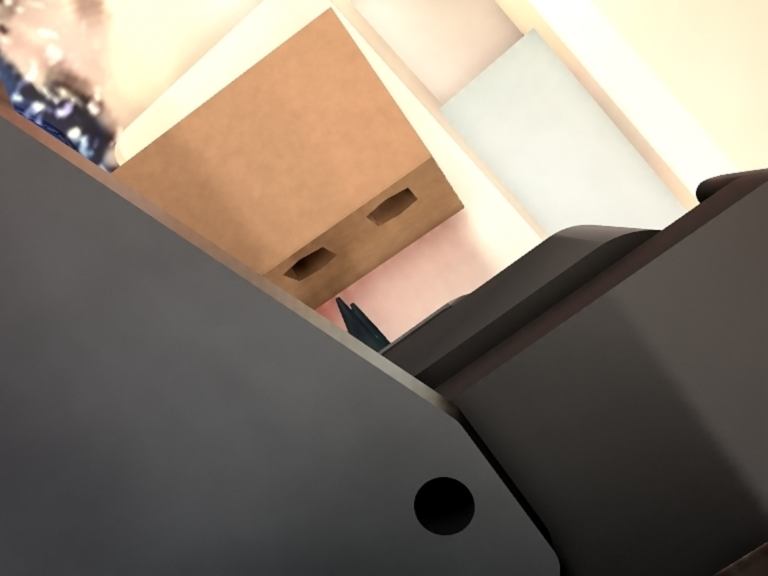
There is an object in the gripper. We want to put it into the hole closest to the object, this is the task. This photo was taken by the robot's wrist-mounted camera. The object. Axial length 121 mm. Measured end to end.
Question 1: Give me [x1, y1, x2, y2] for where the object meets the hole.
[240, 170, 400, 330]
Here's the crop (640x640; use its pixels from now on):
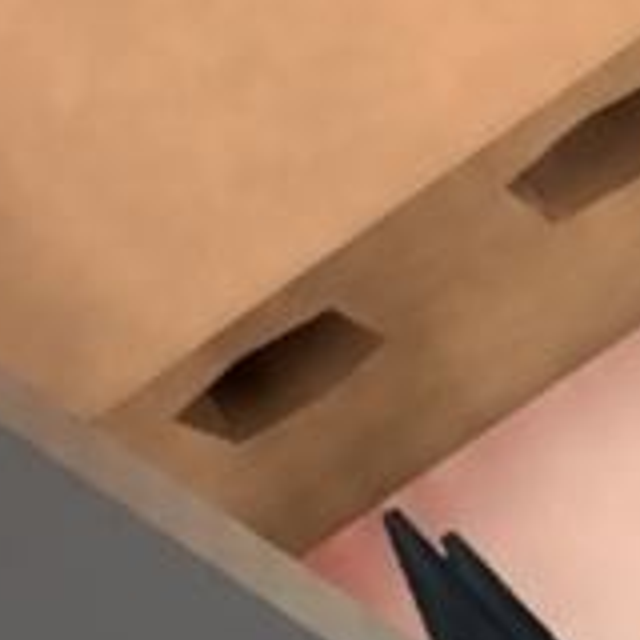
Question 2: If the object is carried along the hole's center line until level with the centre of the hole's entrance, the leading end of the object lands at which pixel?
[309, 342]
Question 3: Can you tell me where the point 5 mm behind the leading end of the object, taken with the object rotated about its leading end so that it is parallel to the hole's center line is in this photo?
[464, 600]
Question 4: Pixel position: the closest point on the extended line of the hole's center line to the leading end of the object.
[388, 557]
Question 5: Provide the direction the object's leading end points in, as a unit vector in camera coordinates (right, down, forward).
[-0.53, -0.82, 0.24]
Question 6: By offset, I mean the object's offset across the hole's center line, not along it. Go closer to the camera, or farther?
Farther.
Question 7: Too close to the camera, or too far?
Too close.
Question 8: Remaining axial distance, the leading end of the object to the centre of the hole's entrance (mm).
12 mm
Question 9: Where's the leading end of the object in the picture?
[418, 523]
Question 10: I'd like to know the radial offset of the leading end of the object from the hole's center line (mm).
4 mm
